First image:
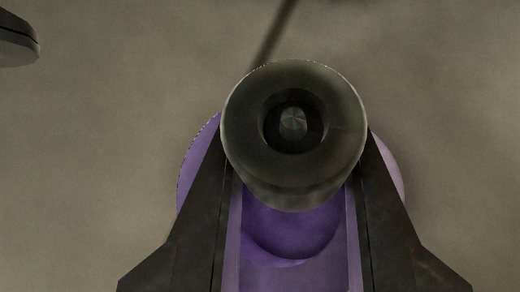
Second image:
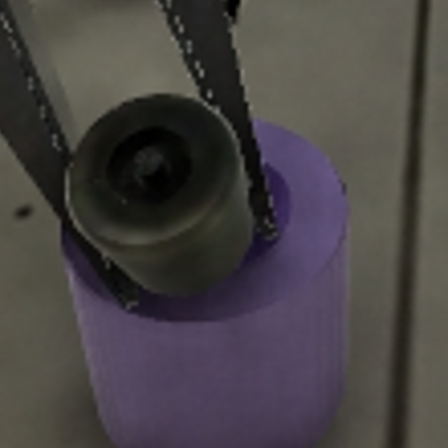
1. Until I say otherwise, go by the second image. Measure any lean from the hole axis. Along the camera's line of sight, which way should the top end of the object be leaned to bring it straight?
Away from the camera
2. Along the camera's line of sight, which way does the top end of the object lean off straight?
Toward the camera
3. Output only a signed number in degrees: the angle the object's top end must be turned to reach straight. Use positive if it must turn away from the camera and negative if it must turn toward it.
18
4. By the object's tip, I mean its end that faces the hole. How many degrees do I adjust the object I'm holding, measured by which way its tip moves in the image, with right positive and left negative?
-10°
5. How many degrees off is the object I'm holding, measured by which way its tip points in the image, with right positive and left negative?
10°
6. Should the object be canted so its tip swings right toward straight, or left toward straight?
Left
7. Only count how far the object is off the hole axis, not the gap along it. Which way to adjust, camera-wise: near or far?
Far.
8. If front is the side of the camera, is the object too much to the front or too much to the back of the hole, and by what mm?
Too much to the front, 6.9 mm.
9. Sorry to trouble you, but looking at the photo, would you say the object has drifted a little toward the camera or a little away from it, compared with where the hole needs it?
toward
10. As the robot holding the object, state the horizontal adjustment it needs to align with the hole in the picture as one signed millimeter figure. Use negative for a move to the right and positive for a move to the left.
-2.6 mm
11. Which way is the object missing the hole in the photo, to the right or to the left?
It's missing it to the left.
